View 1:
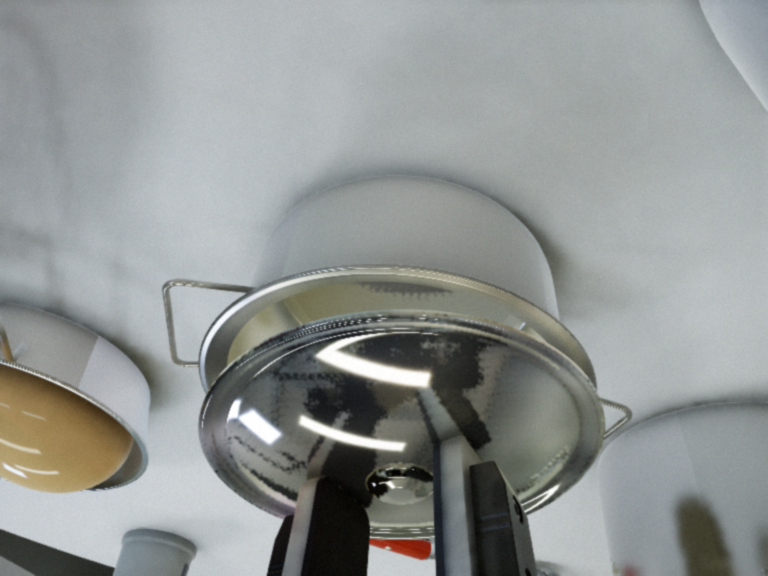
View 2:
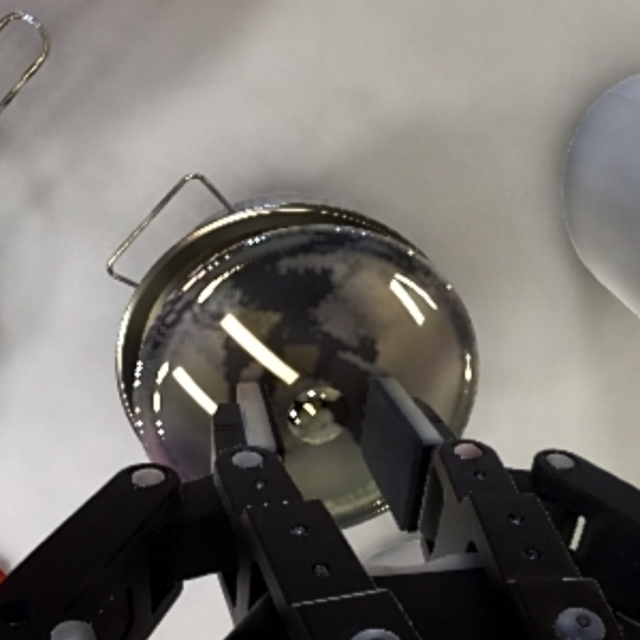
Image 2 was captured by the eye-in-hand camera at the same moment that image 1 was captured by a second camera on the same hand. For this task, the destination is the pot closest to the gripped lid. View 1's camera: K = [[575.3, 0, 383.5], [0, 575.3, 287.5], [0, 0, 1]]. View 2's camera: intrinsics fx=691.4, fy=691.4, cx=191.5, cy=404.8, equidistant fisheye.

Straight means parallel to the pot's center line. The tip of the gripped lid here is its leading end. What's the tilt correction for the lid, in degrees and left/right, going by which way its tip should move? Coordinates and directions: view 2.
6° right

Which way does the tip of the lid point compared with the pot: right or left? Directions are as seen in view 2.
Left

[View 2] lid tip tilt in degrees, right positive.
-6

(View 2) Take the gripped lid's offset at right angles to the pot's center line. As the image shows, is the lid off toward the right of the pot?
Yes

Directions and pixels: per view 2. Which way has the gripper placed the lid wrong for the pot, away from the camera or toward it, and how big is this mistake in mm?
Toward the camera, 1.1 mm.

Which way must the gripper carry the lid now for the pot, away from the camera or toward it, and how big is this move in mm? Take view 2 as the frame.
Away from the camera, 1.1 mm.

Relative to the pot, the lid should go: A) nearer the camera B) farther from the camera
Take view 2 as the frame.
B
